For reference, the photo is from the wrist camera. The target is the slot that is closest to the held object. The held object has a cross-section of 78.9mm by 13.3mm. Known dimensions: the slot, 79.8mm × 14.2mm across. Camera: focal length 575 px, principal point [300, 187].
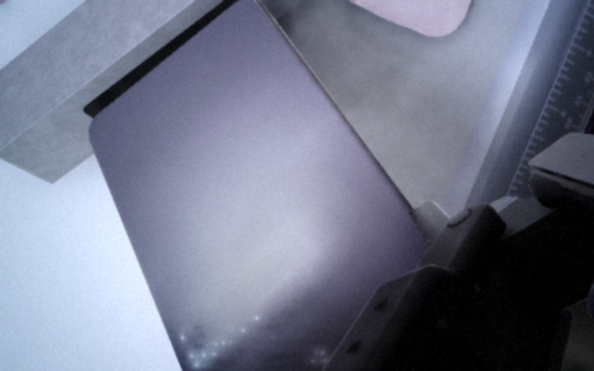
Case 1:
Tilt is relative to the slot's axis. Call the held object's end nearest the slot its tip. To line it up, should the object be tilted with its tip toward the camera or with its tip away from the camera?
Tilt it 4.4° with its tip away from the camera.
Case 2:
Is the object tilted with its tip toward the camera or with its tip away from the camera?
It's tilted 4.4° with its tip toward the camera.
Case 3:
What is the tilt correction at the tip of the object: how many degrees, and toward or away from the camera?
4.4° away from the camera
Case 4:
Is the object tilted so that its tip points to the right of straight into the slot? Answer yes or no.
no
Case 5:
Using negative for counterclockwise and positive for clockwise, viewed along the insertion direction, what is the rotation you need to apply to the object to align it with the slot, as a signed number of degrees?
-1.8°
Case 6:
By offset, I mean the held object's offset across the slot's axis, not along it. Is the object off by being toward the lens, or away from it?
Toward the lens, 4 mm.
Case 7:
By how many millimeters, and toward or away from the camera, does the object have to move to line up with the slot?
4 mm away from the camera.
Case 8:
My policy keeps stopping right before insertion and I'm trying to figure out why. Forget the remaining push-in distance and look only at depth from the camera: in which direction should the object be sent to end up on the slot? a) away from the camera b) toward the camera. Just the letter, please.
a
